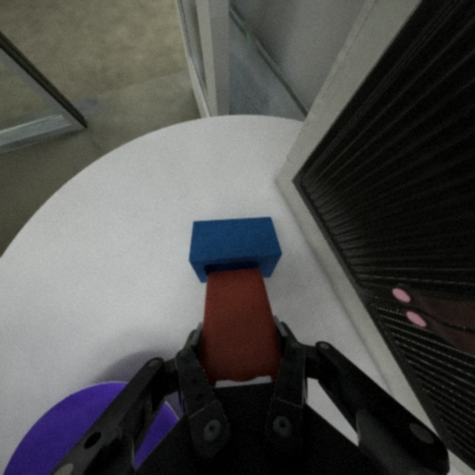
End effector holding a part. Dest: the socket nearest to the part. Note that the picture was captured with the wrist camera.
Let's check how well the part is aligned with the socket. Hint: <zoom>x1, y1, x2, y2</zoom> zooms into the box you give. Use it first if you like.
<zoom>170, 240, 330, 400</zoom>
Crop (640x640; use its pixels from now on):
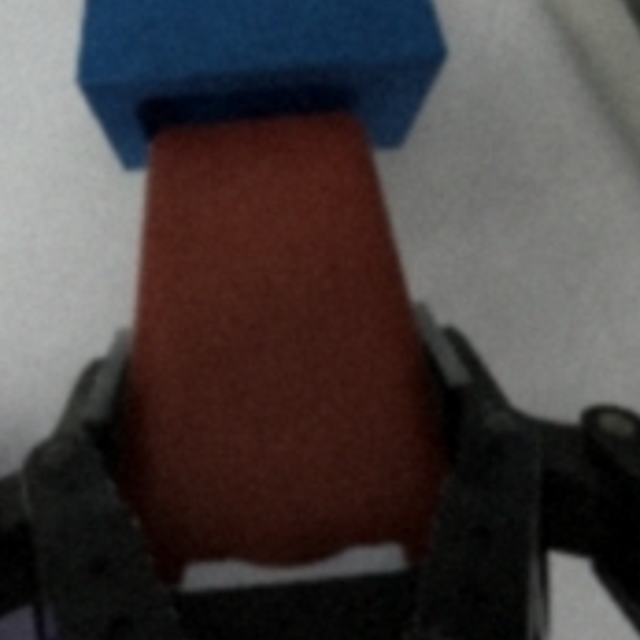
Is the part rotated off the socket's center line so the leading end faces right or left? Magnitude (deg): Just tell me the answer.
0°
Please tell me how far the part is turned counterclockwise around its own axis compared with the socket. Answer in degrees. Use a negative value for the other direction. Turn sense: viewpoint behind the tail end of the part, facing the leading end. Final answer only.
1
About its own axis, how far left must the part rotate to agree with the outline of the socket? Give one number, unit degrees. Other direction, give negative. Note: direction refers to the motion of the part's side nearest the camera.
-1
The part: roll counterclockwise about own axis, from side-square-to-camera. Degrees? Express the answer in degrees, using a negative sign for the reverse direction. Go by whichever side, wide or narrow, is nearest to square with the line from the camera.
0
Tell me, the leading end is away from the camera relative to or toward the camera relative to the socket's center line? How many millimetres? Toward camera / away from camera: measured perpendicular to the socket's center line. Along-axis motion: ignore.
Hard to tell from this view: somewhere between 2 mm away and 14 mm away. A closer look or another angle would help.
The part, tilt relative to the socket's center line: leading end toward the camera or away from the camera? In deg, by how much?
14° away
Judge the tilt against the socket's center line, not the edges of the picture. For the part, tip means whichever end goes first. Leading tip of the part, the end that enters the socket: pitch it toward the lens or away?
Toward the lens
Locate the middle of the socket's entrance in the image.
[249, 117]
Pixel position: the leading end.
[258, 143]
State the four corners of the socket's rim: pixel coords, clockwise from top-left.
[129, 98], [364, 81], [349, 132], [150, 148]
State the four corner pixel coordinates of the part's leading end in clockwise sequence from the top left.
[158, 124], [352, 106], [348, 160], [172, 177]
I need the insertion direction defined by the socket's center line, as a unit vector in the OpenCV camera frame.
[-0.09, -0.80, 0.59]
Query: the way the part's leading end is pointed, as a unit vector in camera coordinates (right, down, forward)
[-0.08, -0.64, 0.76]
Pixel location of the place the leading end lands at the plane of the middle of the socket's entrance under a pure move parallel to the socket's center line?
[257, 122]
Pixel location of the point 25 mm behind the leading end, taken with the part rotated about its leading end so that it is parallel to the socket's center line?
[265, 227]
